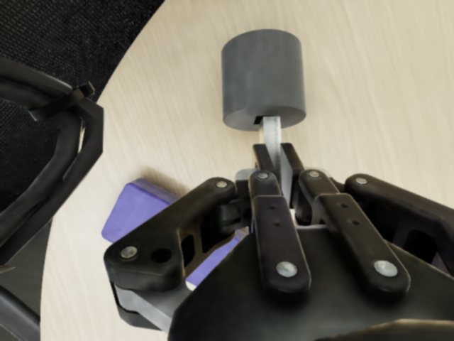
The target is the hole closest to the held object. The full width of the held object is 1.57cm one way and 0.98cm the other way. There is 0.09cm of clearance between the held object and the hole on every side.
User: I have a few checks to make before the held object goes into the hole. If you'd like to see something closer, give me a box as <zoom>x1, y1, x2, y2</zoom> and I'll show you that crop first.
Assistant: <zoom>210, 80, 310, 180</zoom>
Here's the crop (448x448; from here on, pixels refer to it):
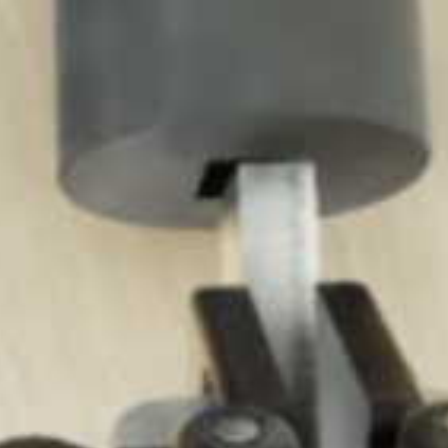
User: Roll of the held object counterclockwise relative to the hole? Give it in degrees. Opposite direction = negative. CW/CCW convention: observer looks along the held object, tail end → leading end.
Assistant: -1
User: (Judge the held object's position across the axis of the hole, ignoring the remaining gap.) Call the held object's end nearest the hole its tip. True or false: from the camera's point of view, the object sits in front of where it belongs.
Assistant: True
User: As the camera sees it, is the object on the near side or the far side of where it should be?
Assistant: the near side
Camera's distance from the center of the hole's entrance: 18.8 cm
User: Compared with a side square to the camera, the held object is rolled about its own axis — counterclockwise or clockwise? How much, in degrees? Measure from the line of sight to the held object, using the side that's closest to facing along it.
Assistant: 12° clockwise
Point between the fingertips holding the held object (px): (275, 352)
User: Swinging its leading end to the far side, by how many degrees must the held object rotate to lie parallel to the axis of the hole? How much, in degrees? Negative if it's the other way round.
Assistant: 0
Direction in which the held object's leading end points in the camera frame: [-0.02, -0.99, 0.15]
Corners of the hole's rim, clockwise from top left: (209, 160), (295, 158), (272, 197), (193, 199)
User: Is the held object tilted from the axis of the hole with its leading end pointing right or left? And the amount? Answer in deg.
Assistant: 0°
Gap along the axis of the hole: 2.7 mm
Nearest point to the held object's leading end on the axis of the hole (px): (243, 198)
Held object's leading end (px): (264, 179)
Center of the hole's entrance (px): (242, 179)
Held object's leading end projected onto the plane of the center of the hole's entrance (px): (263, 159)
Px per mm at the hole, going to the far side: 2.2
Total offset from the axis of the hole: 8.5 mm
